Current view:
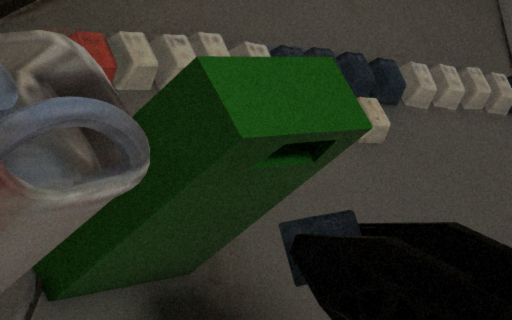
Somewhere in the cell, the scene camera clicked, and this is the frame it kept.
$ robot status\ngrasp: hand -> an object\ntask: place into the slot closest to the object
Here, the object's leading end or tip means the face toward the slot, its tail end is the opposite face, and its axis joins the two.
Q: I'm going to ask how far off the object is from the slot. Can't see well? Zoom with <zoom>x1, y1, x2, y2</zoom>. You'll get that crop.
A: <zoom>220, 50, 420, 250</zoom>
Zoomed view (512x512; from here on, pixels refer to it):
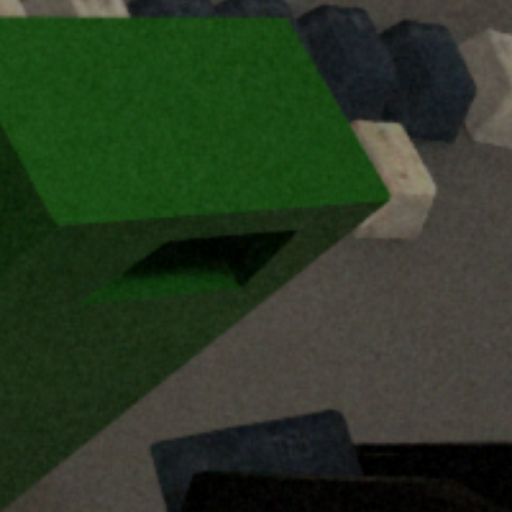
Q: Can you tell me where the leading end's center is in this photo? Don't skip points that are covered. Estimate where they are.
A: [254, 420]
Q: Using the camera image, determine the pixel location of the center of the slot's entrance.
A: [198, 266]
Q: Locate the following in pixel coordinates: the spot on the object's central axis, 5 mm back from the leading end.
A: [265, 464]
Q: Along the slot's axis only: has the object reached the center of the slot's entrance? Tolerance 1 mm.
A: no
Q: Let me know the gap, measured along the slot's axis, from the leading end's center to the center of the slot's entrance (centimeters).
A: 1.50 cm
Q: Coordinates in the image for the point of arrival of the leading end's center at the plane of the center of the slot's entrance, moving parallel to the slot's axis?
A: [189, 306]
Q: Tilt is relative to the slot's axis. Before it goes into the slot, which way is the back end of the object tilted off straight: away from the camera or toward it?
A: The back end is tilted 10° away from the camera.
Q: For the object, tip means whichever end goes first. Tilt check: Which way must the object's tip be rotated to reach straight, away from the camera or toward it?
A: The tip must be rotated 10° away from the camera.
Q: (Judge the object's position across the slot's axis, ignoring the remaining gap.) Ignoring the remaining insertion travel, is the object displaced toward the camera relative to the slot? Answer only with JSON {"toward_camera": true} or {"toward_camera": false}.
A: {"toward_camera": false}
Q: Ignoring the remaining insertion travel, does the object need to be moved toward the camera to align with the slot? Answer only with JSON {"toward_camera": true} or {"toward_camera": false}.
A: {"toward_camera": true}
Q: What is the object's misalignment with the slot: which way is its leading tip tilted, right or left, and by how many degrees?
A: Right, 15 degrees
